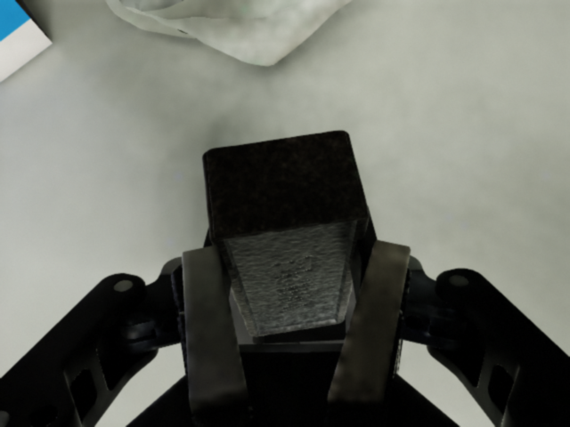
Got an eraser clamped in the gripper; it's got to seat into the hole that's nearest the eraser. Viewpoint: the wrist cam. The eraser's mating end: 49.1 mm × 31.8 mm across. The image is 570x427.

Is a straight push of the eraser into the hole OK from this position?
No. Swing the eraser's back end 9 deg to the left, pivoting on its lower end. Twist it 8 deg clockwise, as seen from its back end. Then push it straight in.
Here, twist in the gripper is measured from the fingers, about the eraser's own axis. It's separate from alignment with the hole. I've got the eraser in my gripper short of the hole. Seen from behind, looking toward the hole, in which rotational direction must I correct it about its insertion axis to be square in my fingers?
Clockwise
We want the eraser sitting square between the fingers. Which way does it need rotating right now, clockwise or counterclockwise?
It needs rotating clockwise, by 8°.
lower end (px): (292, 301)
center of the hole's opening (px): (298, 310)
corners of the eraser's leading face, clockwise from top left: (246, 280), (329, 267), (341, 324), (253, 338)
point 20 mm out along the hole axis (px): (291, 300)
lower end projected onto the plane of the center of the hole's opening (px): (298, 310)
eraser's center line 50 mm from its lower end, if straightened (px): (271, 269)
